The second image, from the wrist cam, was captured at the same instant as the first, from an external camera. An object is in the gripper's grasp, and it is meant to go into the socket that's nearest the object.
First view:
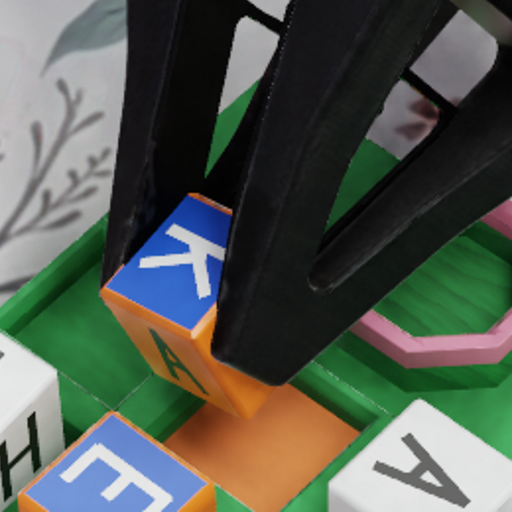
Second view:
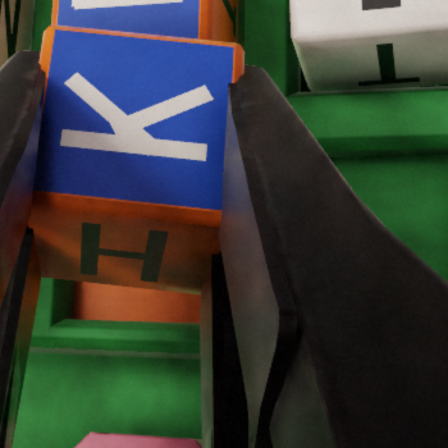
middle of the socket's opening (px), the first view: (260, 424)
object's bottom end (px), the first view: (246, 347)
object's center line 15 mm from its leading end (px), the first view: (202, 283)
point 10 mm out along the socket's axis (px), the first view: (258, 382)
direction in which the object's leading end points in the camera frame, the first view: [0.45, 0.64, 0.62]
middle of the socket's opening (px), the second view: (145, 233)
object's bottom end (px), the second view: (125, 203)
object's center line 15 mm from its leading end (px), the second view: (133, 140)
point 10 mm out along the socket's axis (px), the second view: (124, 217)
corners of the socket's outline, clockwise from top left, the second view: (64, 146), (239, 141), (236, 330), (52, 324)
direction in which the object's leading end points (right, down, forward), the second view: [0.00, 0.48, 0.88]
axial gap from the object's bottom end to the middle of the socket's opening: 16.6 mm
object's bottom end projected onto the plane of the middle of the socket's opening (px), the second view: (161, 232)
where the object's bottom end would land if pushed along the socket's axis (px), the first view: (248, 417)
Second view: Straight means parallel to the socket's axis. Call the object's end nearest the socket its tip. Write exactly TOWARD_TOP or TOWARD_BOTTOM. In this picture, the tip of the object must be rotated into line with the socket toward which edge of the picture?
TOWARD_TOP
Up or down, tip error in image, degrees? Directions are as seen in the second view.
Down 11°
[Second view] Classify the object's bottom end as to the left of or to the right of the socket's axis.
right
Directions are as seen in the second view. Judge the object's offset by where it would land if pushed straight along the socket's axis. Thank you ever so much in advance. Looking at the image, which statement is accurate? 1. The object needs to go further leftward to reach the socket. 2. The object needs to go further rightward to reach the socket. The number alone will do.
1
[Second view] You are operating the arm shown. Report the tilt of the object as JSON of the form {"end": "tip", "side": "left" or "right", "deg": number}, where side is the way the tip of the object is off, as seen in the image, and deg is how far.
{"end": "tip", "side": "left", "deg": 19}
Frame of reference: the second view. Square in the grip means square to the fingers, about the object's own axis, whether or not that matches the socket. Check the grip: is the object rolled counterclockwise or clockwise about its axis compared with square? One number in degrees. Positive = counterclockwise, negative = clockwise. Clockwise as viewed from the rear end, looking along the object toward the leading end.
-1
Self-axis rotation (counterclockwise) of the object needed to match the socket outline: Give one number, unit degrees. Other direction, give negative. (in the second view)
1
